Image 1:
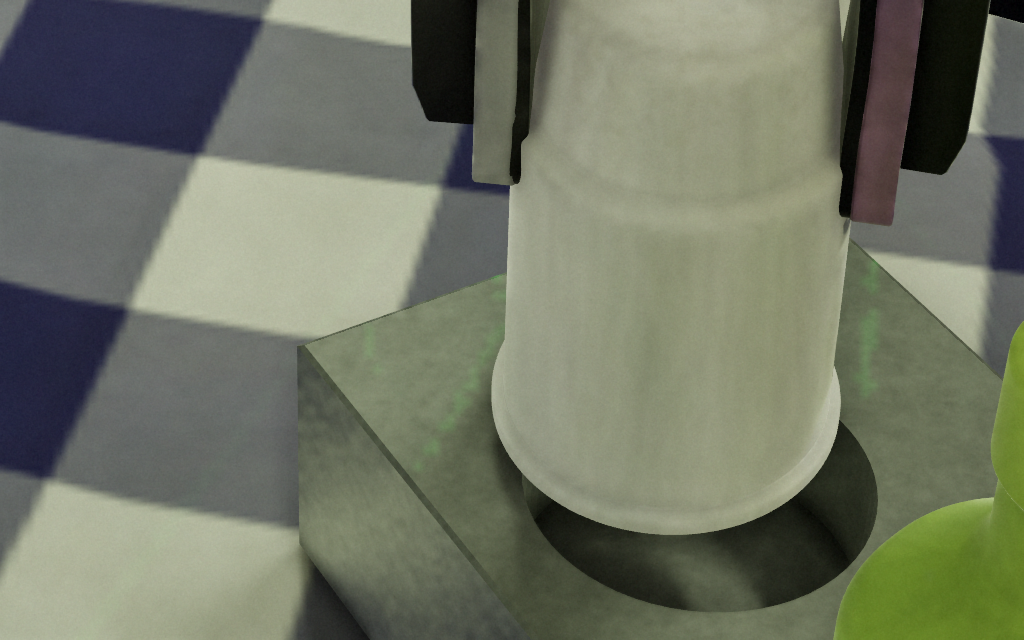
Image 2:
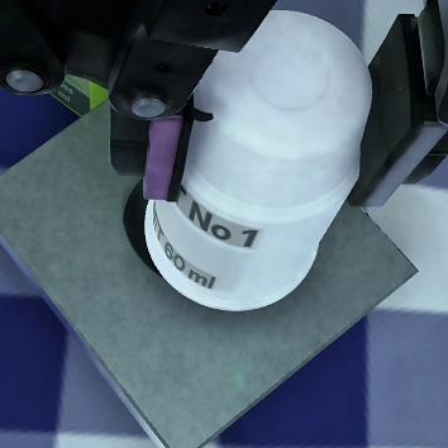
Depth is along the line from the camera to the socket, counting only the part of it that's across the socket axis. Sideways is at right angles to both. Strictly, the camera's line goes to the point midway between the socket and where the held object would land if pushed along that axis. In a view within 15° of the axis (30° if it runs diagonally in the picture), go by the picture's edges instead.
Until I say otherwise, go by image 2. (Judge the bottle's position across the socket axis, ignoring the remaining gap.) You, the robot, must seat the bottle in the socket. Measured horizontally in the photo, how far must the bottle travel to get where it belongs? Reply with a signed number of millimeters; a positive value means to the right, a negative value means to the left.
-7.8 mm
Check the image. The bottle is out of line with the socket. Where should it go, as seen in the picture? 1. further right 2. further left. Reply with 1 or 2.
2
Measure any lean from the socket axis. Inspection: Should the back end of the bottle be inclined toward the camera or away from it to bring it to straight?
The back end should be inclined 6° toward the camera.
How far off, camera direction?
5.2 mm too close to the camera.
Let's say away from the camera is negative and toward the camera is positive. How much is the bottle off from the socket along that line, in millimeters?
+5.2 mm
